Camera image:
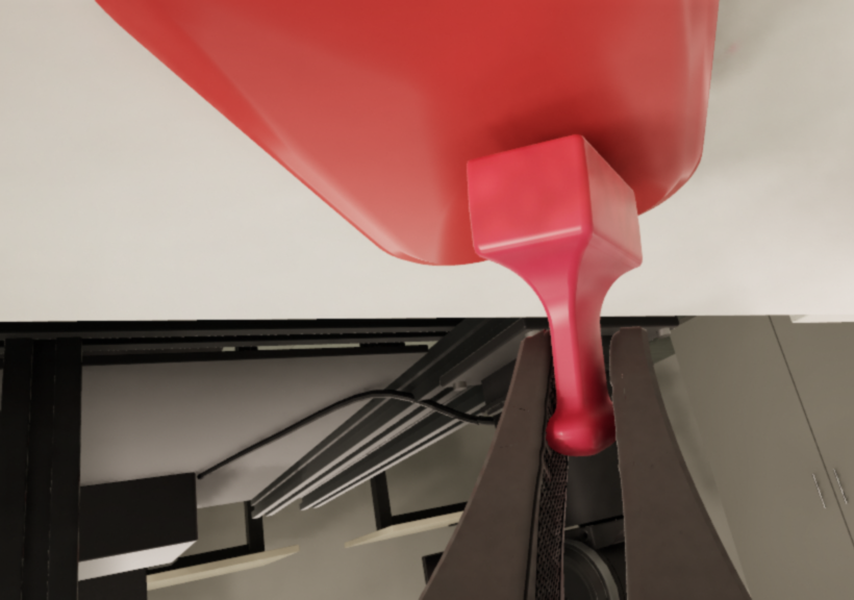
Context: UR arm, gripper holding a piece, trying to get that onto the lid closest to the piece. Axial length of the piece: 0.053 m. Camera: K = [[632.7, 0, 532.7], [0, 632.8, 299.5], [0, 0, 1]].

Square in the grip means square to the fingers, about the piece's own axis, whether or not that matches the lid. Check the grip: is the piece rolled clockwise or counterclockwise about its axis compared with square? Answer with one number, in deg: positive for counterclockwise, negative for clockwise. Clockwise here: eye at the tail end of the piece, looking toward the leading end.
10
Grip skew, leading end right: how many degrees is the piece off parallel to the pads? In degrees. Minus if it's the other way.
-2
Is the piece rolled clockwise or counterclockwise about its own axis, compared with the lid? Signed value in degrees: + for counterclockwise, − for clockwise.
12
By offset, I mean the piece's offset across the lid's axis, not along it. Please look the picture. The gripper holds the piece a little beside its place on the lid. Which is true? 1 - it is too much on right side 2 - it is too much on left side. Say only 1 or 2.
1
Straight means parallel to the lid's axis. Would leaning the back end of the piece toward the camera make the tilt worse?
No
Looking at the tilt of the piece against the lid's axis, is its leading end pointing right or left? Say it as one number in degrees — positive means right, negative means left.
8
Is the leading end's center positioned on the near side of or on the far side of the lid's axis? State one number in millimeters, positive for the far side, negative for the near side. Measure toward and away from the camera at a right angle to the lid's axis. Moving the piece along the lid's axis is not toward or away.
12.8
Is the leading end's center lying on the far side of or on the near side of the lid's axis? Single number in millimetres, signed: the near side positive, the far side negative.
-12.8
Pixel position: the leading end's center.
(559, 177)
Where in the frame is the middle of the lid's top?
(500, 124)
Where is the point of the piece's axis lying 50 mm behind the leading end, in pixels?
(588, 435)
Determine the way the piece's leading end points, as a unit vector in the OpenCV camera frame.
[-0.10, -0.99, 0.12]
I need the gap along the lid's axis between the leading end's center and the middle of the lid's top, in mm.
6.3 mm
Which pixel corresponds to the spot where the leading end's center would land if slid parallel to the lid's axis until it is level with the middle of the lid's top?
(552, 150)
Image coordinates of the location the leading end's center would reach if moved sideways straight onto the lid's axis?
(507, 153)
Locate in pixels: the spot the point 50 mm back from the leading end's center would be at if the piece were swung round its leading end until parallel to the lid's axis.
(628, 427)
